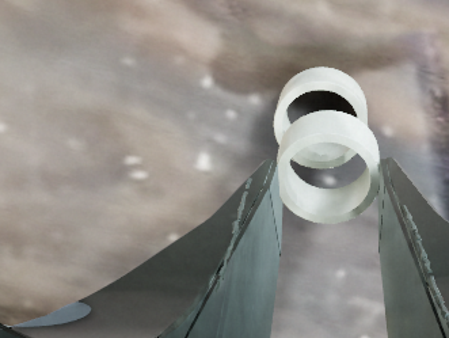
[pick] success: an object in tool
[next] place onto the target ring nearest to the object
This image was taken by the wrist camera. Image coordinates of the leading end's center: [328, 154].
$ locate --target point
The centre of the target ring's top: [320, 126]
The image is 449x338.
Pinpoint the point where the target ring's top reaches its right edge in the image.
[368, 130]

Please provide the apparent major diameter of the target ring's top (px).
95 px

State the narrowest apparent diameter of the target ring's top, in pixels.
88 px

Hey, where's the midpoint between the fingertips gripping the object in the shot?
[327, 152]

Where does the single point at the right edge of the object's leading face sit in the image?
[378, 158]

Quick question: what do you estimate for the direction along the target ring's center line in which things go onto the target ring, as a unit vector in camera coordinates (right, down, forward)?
[0.01, -0.25, 0.97]

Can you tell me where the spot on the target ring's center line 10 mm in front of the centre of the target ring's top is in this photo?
[318, 144]

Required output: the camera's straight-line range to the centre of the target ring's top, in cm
15.9 cm

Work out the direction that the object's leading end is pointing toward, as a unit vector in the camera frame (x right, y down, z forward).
[0.01, -0.36, 0.93]

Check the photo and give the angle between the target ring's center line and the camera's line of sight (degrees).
22°

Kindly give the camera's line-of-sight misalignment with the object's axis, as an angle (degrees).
31°

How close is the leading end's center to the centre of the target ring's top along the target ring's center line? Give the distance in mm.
10 mm

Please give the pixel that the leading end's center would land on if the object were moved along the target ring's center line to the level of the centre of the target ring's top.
[330, 136]

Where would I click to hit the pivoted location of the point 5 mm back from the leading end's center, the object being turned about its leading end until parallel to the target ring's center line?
[328, 164]

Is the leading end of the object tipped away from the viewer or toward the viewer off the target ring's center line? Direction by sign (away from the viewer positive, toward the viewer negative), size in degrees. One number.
-6

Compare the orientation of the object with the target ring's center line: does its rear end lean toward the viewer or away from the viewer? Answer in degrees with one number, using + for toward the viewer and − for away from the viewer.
-6

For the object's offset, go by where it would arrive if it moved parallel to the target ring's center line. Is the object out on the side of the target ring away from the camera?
Yes

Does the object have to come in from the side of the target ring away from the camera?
Yes
